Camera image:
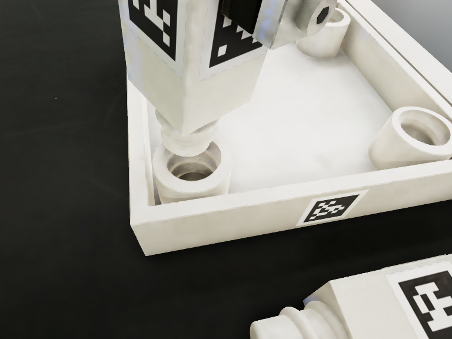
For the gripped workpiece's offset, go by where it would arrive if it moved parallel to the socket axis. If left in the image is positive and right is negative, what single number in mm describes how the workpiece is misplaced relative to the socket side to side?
+2 mm
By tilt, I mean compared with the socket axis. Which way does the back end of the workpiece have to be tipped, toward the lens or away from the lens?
Away from the lens
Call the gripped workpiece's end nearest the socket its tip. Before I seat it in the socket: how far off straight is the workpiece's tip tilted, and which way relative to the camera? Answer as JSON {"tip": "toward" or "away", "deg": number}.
{"tip": "away", "deg": 3}
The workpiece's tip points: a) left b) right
a
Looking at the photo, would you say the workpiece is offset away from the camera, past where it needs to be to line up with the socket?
Yes
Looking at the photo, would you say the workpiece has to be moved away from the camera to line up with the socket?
No
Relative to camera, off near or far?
Far
